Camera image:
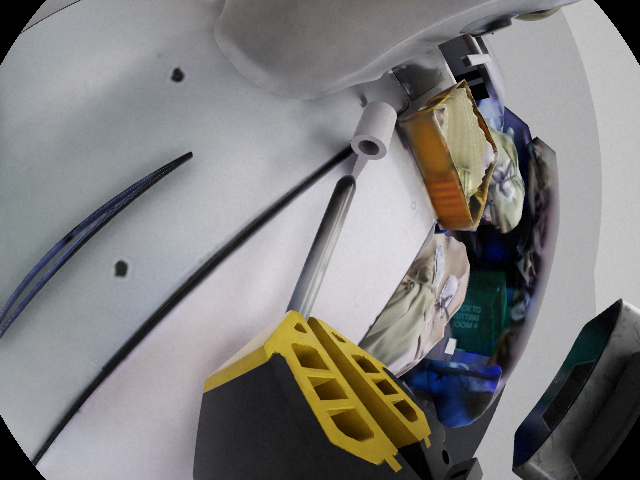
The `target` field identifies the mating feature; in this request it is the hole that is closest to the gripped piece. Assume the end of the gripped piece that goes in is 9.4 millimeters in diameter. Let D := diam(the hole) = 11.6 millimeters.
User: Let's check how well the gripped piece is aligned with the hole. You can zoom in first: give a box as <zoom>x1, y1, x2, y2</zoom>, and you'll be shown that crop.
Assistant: <zoom>270, 110, 420, 260</zoom>
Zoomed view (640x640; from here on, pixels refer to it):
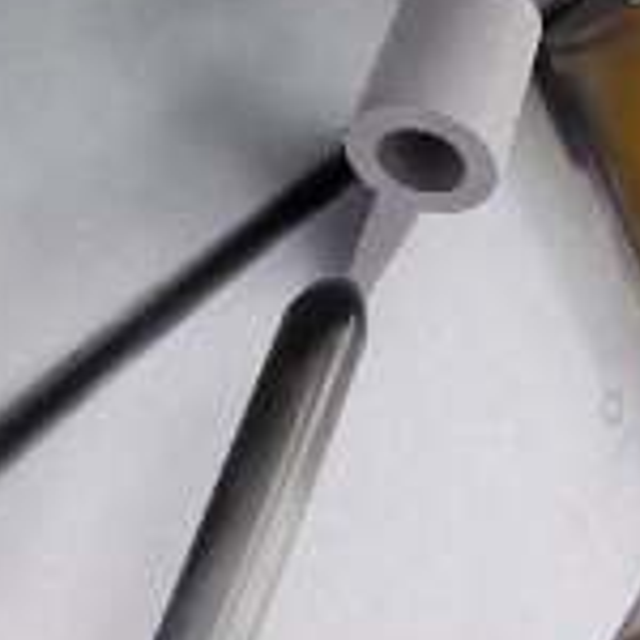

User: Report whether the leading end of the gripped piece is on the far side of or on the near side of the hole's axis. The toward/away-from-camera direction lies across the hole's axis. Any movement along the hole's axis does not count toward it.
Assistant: near side
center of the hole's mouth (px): (420, 162)
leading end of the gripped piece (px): (339, 289)
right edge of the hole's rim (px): (465, 178)
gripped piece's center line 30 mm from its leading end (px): (245, 536)
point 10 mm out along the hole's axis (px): (399, 222)
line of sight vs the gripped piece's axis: 59°
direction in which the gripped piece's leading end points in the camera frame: [0.35, -0.90, 0.26]

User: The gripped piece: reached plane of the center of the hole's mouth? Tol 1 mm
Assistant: no
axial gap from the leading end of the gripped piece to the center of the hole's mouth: 24.2 mm
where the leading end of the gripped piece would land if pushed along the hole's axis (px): (398, 132)
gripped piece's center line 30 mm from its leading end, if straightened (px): (247, 535)
